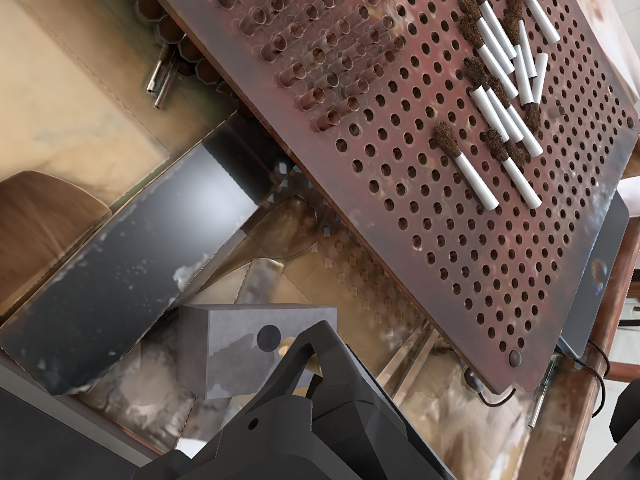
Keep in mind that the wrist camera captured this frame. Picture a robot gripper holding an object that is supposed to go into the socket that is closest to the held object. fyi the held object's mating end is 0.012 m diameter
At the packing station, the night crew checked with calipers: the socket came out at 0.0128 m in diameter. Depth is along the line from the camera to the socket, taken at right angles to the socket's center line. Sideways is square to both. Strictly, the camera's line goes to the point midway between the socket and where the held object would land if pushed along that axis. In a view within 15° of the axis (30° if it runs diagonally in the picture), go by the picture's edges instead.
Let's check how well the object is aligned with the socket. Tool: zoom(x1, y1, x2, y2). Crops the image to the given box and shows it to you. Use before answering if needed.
zoom(250, 290, 350, 390)
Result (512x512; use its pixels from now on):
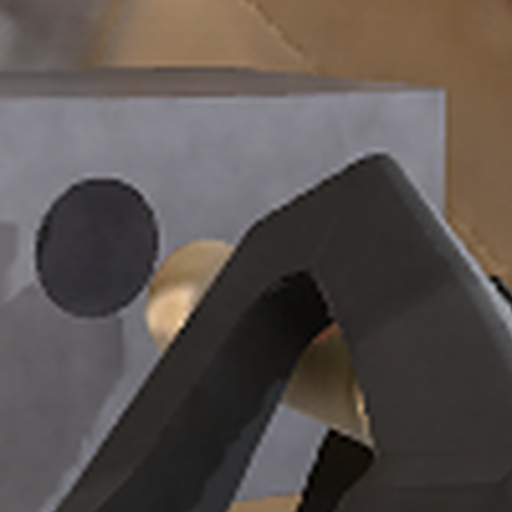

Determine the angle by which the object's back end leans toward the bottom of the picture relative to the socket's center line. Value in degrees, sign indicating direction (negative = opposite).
1

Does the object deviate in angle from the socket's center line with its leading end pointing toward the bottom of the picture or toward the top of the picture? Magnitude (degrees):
1° up

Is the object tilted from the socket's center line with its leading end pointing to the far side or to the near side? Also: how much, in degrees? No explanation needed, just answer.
0°

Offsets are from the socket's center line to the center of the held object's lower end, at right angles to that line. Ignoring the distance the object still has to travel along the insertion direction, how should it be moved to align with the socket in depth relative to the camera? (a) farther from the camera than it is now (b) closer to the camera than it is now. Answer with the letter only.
b

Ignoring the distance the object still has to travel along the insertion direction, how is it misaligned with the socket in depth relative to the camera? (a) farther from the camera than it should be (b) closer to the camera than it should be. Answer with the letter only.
a

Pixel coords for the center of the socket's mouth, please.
(97, 247)

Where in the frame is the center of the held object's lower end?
(198, 302)

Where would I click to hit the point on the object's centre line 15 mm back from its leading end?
(288, 330)

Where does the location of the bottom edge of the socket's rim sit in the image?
(78, 317)

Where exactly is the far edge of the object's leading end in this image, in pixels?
(249, 316)

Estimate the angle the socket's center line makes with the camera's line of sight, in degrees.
28

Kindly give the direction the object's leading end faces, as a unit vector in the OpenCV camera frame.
[-0.56, 0.05, 0.83]

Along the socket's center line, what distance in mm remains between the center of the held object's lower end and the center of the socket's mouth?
13.7 mm

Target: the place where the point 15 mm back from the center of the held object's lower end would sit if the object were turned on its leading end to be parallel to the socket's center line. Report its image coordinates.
(287, 327)

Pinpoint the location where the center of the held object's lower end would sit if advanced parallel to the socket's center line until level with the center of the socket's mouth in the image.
(125, 282)
